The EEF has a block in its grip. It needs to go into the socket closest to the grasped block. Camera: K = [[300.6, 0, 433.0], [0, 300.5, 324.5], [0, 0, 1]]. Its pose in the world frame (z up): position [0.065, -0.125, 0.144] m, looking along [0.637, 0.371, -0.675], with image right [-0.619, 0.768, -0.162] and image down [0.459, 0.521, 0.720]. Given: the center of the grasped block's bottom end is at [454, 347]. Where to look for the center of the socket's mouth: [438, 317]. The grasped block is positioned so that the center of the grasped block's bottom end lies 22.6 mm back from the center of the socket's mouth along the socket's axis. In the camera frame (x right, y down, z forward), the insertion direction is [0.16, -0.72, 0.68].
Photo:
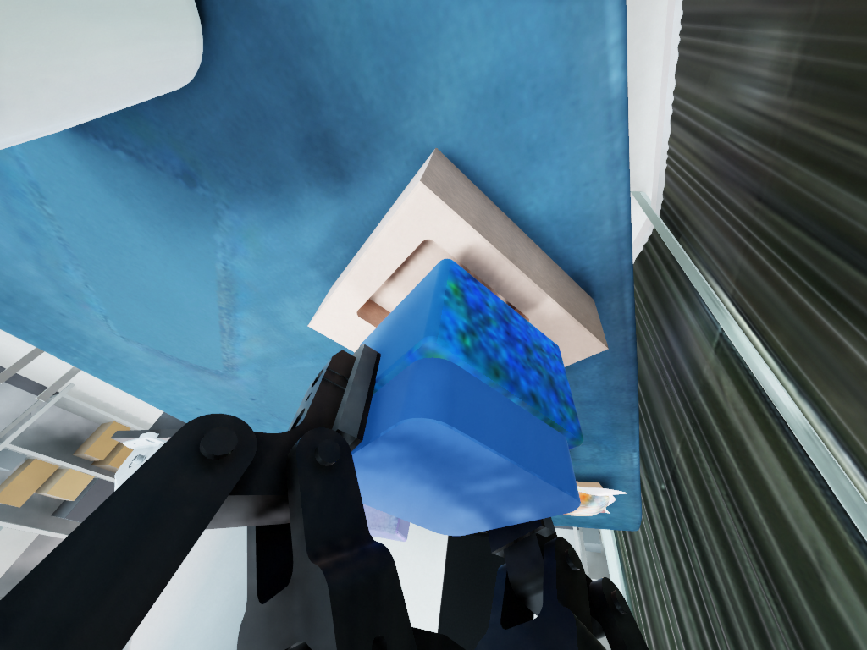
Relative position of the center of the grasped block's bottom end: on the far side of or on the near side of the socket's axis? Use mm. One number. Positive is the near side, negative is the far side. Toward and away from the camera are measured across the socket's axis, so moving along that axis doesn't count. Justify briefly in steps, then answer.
Leading end at [454, 347], socket at [438, 317]
Gap along the axis ≈ 22.6 mm
Pushed straight in, it lands at [459, 312]
Its miss has a component of 8.6 px to the near side
Scale that way ≈ 1.4 px/mm
Offset = 8.6 / 1.4 = 6.1 mm
So: 6.1

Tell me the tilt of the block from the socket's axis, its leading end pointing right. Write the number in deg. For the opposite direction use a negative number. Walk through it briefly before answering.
Leading end at [454, 347]
50 mm back along its center line: [443, 457]
If it were straight, that would be at [437, 463]
The difference has a component of 4.1 px right
At about 3.08 px/mm, that's 4.1 / 3.08 = 1.3 mm
Its tail end leans asin(1.3 / 50) = 1° that way, so its leading end points left
So: -1

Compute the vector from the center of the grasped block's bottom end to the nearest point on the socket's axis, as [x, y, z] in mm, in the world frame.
[10.7, -5.0, 0.0]

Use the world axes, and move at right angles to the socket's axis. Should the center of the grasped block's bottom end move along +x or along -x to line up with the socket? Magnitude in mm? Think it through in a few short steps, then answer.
Move right ≈ -10.1 mm, along [-0.55, 0.83, 0.00]
Move to the far side ≈ 6.1 mm, along [0.83, 0.55, 0.00]
x: -10.1 × -0.55 + 6.1 × 0.83 = 10.6 mm
So: 10.6 mm +x

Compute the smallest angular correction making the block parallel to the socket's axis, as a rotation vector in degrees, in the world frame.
[-2, 6, 0]

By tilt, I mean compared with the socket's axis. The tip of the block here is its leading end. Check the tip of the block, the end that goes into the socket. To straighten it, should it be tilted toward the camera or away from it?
Toward the camera

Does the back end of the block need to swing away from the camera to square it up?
Yes

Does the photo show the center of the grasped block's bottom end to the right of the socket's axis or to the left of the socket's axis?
right

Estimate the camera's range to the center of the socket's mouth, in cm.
15.4 cm

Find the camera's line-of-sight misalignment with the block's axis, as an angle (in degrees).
45

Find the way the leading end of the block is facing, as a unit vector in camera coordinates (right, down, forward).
[0.12, -0.65, 0.75]

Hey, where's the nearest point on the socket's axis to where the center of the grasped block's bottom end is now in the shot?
[430, 351]
